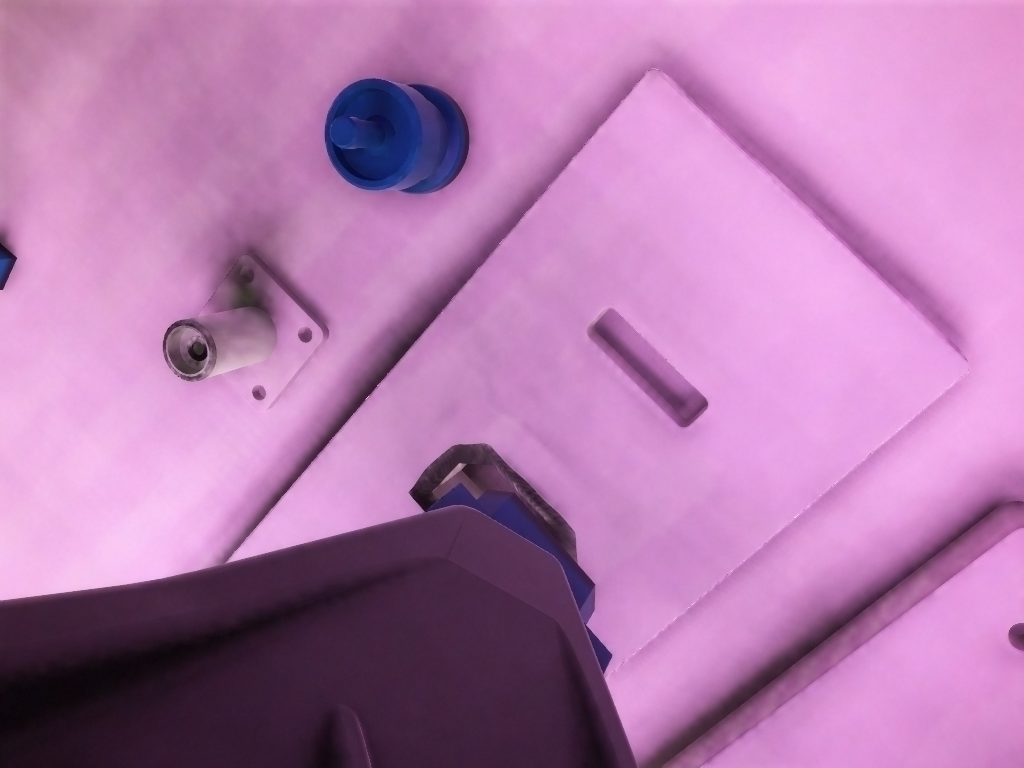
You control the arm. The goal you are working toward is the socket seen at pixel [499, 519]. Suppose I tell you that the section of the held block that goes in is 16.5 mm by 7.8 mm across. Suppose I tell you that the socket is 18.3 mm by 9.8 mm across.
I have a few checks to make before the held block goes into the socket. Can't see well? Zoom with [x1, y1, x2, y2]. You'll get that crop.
[240, 220, 730, 710]
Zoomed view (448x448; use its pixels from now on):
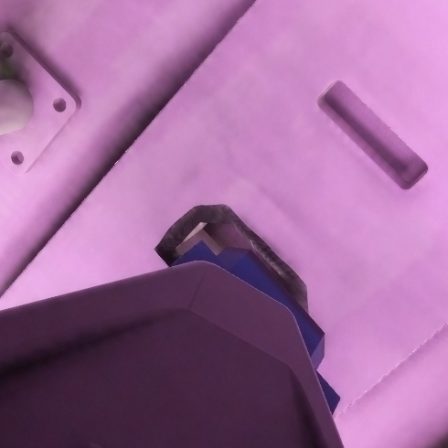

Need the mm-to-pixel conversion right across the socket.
6.6

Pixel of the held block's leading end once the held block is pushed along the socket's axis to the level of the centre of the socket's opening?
(315, 248)

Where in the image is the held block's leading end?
(264, 310)

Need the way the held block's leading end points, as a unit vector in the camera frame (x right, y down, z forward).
[0.33, -0.21, 0.92]

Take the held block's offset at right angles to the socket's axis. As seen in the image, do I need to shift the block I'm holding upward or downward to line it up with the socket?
downward

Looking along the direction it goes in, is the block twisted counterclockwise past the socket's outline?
No.

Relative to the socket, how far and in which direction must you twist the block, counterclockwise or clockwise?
Twist it 3.6° counterclockwise.

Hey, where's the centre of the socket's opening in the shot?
(237, 274)
